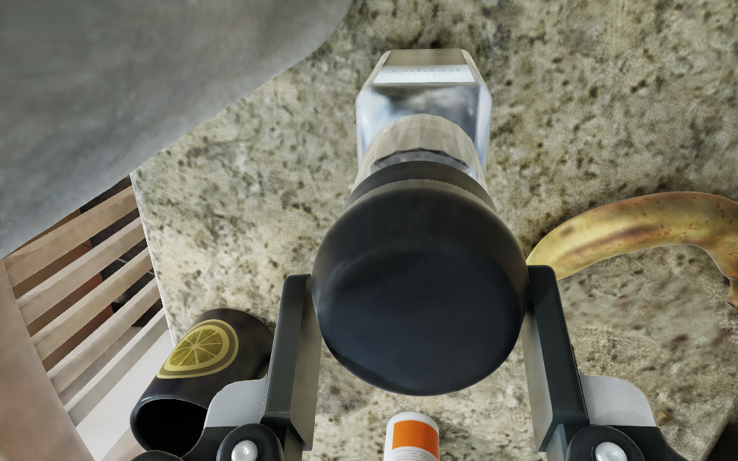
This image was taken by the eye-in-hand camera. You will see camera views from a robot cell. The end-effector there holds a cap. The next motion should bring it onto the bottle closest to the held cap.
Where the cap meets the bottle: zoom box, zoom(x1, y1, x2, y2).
zoom(270, 130, 550, 410)
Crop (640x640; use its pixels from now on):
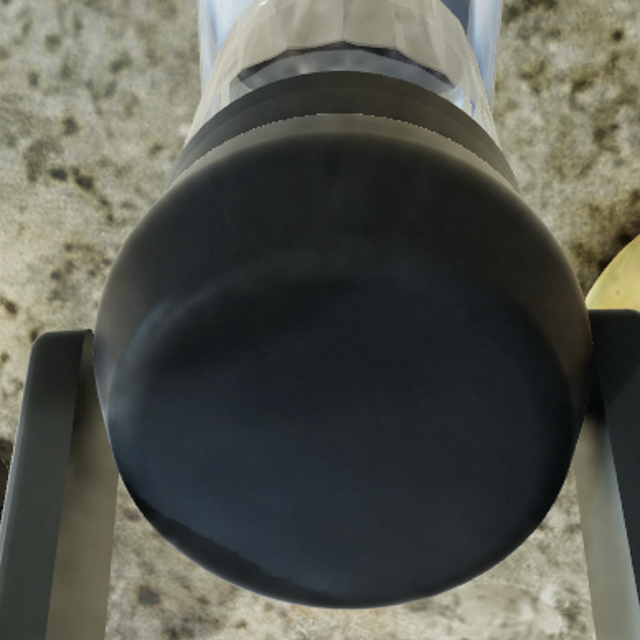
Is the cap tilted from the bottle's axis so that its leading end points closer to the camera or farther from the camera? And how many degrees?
Farther, 1°
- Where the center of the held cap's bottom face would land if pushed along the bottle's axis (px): (339, 220)
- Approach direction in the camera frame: [0.12, -0.48, 0.87]
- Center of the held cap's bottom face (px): (338, 243)
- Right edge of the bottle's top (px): (502, 208)
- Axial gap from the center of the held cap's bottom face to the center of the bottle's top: 6.6 mm
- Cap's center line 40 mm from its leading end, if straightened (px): (328, 443)
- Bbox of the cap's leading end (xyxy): [157, 70, 525, 391]
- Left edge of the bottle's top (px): (179, 193)
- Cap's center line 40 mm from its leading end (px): (335, 437)
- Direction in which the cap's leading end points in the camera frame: [0.10, -0.46, 0.88]
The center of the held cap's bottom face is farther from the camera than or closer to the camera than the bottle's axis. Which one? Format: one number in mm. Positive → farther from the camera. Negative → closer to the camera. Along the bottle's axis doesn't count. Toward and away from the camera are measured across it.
+2.9
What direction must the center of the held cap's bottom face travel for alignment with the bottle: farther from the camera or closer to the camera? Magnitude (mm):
Closer, 2.9 mm
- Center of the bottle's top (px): (338, 201)
